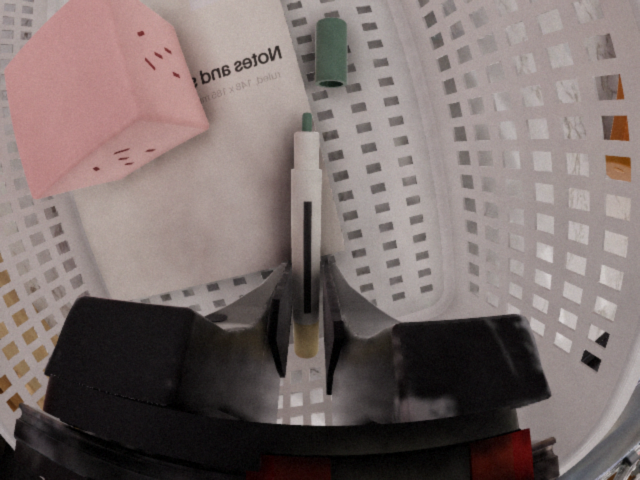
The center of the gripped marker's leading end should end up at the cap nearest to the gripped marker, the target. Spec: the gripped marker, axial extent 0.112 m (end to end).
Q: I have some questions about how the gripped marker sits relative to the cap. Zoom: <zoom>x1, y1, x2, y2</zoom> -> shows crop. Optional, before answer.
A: <zoom>220, 20, 380, 180</zoom>
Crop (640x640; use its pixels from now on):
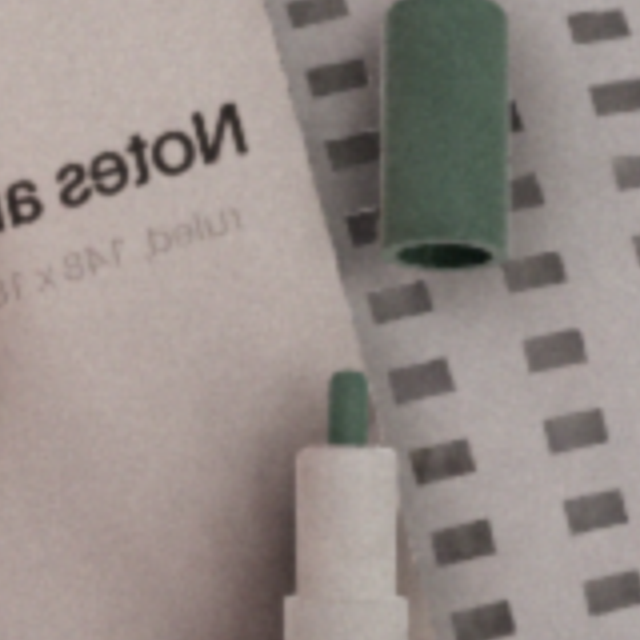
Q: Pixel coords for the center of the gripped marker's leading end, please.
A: [348, 368]
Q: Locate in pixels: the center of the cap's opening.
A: [444, 256]
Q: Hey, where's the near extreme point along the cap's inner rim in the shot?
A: [446, 243]
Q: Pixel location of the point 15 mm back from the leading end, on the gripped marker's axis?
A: [346, 517]
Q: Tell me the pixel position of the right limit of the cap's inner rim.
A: [493, 257]
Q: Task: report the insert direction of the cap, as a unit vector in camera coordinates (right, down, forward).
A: [0.01, -0.97, -0.24]
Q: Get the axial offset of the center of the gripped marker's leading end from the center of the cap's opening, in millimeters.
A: 14.2
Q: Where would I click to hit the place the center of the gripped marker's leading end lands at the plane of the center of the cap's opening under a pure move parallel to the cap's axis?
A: [350, 232]
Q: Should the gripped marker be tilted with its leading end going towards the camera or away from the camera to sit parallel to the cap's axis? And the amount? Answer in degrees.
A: 4° away
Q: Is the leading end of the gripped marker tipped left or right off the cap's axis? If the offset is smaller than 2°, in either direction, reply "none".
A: none
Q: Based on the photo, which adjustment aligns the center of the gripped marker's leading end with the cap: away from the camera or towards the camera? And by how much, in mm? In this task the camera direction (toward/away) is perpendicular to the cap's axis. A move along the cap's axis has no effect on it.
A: 8.7 mm away
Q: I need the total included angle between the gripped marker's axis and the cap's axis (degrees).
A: 4
